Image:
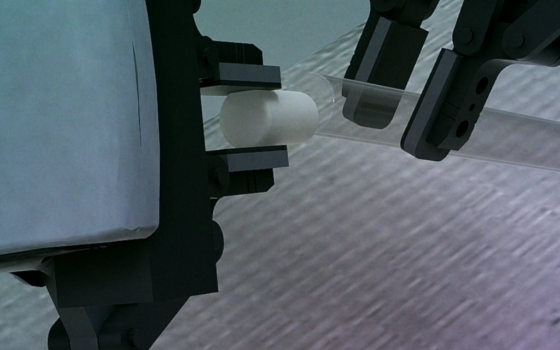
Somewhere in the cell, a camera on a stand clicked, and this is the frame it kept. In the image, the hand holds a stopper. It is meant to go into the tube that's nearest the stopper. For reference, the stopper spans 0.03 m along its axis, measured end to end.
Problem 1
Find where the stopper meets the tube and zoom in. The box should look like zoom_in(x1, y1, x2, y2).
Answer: zoom_in(200, 50, 360, 210)
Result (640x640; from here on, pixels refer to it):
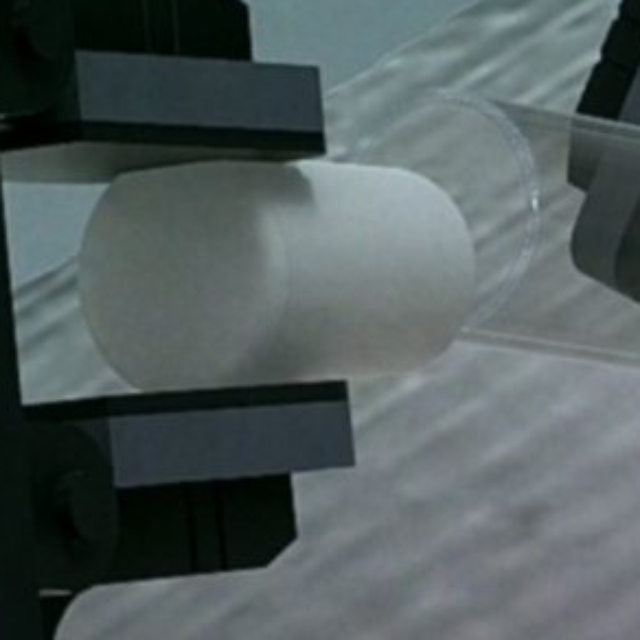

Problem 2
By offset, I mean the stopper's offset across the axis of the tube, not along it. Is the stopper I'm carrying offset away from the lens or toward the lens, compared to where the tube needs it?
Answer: It's offset toward the lens.

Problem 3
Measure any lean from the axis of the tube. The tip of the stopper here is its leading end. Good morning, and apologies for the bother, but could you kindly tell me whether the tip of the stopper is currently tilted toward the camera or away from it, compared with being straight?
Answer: Away

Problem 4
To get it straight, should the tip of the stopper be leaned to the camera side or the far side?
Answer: Lean it 1.7° to the camera side.

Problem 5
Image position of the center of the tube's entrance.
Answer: [431, 213]

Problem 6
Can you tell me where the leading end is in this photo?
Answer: [396, 271]

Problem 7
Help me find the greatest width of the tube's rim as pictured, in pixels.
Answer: 221

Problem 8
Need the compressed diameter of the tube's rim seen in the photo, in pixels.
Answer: 180

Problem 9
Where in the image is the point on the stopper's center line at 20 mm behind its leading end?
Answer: [249, 274]

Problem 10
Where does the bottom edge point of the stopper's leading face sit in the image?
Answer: [385, 373]

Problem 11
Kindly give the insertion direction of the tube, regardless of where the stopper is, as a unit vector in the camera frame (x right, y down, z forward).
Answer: [0.58, 0.07, 0.81]

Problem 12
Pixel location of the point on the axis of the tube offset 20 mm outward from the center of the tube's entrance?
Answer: [284, 187]

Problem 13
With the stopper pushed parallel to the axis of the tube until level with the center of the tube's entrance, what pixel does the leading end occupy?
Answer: [441, 278]

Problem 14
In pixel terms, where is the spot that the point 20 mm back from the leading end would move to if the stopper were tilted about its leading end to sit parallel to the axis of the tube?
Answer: [247, 246]

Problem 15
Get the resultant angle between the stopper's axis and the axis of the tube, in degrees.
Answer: 6.3
